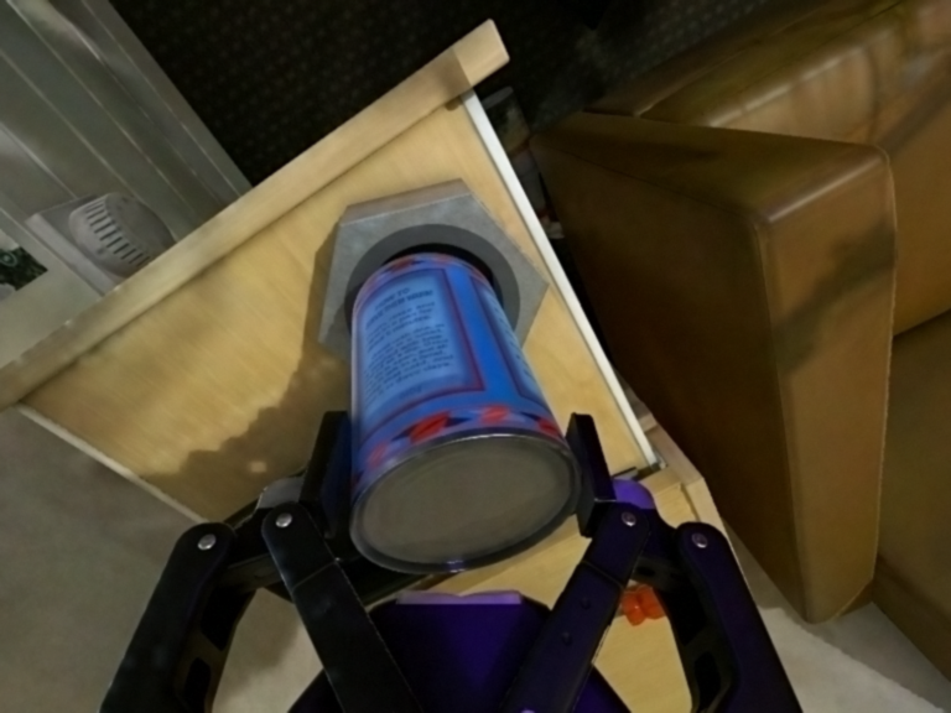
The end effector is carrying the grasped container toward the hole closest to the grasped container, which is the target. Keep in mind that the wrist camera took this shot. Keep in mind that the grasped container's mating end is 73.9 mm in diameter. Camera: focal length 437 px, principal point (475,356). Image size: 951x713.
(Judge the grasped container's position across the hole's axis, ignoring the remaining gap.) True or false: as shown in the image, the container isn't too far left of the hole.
False
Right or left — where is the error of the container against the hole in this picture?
Left
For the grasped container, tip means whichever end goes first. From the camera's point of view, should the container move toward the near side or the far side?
Toward the far side.
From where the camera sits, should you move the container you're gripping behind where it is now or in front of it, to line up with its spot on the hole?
Behind
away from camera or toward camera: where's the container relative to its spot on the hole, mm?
toward camera, 7.2 mm
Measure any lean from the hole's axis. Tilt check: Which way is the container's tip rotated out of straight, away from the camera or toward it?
The tip is rotated 8° toward the camera.
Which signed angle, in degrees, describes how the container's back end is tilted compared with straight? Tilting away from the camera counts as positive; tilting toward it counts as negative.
+8°
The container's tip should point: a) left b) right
b
